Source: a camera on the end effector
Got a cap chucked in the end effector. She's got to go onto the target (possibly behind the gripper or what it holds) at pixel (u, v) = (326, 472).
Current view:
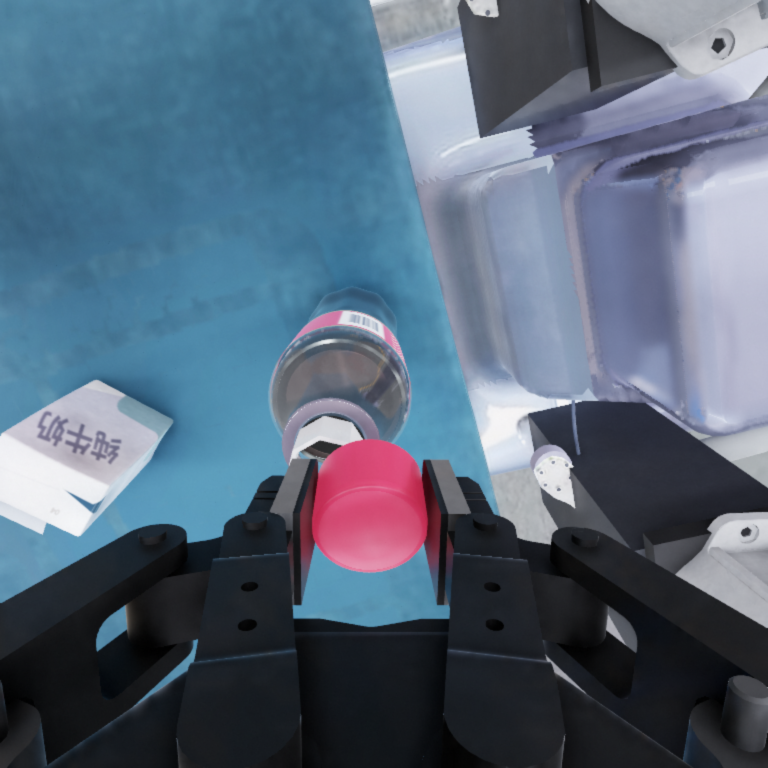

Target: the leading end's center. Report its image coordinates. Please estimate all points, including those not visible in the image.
(369, 483)
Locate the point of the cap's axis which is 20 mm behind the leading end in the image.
(370, 531)
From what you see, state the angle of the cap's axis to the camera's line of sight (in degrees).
37 degrees
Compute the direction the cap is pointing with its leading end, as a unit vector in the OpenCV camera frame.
[-0.03, -0.45, 0.89]
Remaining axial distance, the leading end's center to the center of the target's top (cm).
1.25 cm
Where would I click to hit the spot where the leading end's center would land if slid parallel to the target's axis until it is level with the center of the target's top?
(370, 465)
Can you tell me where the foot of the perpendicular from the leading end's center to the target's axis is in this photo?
(322, 491)
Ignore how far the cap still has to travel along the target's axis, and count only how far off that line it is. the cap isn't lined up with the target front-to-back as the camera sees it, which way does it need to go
back, away from the camera
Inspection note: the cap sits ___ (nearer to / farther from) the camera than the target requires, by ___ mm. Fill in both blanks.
Nearer to, 4.0 mm
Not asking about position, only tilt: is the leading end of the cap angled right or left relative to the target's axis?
left
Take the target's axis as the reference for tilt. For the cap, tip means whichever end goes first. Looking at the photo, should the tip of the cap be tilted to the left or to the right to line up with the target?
To the right.
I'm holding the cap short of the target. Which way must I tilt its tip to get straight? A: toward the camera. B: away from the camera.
B
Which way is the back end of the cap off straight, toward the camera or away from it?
Away from the camera, by 10°.
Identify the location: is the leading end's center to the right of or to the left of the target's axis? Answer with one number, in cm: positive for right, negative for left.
1.33
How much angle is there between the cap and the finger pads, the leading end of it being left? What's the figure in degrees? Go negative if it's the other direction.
0
